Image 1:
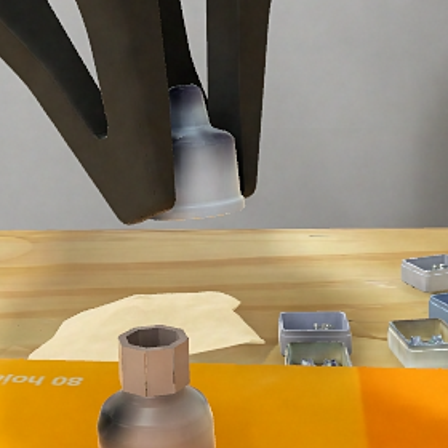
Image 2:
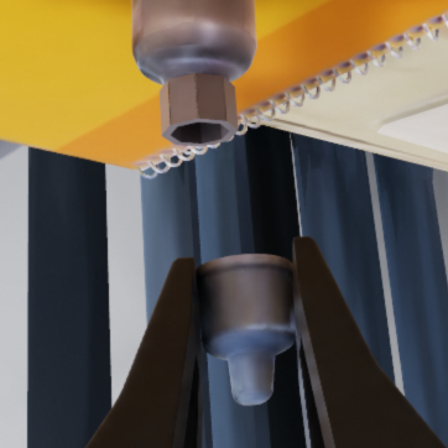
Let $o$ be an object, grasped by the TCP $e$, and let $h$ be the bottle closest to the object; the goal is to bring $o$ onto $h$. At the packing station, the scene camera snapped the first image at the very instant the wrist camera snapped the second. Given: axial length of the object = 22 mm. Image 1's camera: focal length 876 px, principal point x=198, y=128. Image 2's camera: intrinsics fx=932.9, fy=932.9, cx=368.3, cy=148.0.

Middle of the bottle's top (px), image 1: x=153, y=337
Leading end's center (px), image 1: x=196, y=212
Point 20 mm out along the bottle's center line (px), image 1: x=149, y=228
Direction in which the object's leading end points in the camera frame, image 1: [0.11, 0.99, 0.03]
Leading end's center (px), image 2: x=243, y=271
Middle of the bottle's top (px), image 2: x=200, y=133
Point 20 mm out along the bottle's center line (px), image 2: x=207, y=247
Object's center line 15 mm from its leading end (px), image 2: x=249, y=358
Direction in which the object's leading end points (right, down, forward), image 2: [-0.13, -0.88, 0.46]
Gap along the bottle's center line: 23 mm
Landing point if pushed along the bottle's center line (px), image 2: x=234, y=144
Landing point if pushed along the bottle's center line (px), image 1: x=199, y=340
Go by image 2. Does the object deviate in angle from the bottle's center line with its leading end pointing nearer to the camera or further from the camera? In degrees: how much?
7 degrees further
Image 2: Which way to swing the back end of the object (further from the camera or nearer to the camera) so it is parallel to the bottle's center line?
Further
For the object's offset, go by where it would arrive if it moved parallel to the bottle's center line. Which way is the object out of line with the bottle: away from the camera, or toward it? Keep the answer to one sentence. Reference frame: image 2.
It is out of line away from the camera.
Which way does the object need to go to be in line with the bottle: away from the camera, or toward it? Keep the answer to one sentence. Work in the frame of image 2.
It needs to go toward the camera.
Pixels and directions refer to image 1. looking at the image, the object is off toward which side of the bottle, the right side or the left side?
the right side
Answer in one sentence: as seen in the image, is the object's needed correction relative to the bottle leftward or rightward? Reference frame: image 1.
Its needed correction is leftward.
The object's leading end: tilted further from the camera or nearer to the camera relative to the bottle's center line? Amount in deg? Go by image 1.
6 degrees nearer
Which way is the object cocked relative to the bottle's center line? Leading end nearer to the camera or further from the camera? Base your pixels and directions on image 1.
Nearer
